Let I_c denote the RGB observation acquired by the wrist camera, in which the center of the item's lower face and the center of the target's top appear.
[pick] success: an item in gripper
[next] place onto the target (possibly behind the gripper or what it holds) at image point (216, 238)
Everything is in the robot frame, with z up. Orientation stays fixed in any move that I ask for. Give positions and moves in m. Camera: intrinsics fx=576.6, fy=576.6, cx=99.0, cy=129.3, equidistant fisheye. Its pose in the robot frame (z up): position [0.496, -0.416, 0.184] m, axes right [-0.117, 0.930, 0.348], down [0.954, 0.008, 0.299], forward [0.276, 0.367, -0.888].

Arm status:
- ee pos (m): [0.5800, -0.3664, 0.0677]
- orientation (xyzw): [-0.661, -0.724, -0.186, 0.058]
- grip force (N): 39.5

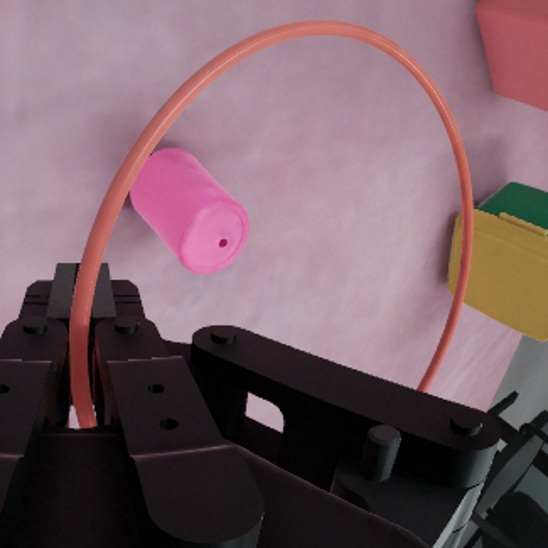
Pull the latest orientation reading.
[-0.661, -0.724, -0.186, 0.058]
